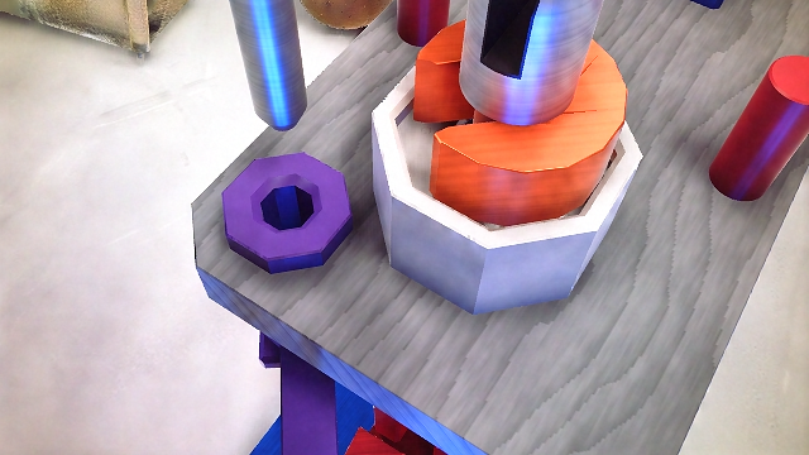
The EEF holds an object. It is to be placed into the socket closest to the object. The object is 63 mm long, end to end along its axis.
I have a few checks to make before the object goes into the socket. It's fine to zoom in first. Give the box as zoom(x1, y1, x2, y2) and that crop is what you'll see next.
zoom(70, 0, 380, 310)
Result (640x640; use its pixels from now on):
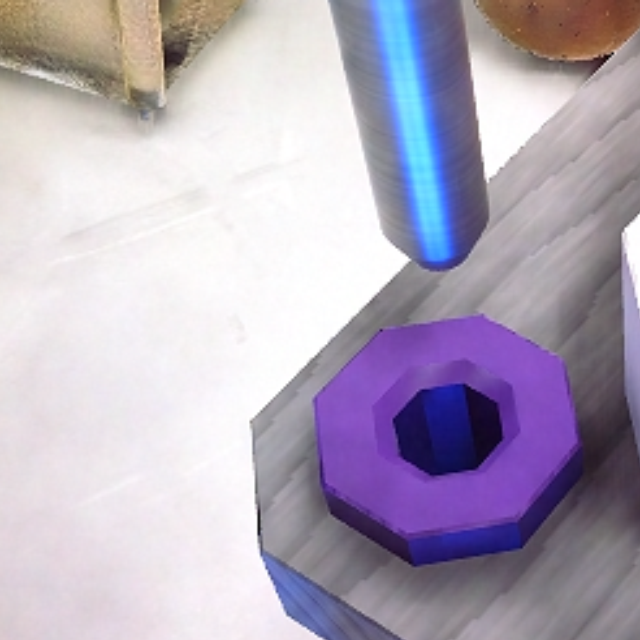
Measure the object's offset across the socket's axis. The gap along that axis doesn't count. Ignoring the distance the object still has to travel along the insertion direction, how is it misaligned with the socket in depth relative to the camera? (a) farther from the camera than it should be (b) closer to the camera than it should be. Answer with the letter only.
a
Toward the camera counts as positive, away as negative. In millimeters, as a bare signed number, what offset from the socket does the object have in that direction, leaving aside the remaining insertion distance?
-4
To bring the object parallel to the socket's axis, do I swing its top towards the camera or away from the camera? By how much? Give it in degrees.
1° away
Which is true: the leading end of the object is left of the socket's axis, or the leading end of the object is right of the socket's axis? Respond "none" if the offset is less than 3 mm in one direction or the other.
none
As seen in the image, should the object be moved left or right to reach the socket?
Left
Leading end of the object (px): (440, 249)
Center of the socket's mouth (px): (445, 419)
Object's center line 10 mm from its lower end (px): (421, 140)
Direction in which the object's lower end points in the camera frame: [-0.02, 0.52, 0.85]
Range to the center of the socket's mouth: 10.9 cm
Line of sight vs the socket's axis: 35°
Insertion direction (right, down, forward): [-0.02, 0.54, 0.84]
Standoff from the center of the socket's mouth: 13 mm
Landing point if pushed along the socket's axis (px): (460, 364)
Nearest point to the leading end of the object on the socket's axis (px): (423, 306)
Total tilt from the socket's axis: 1°
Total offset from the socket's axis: 5 mm
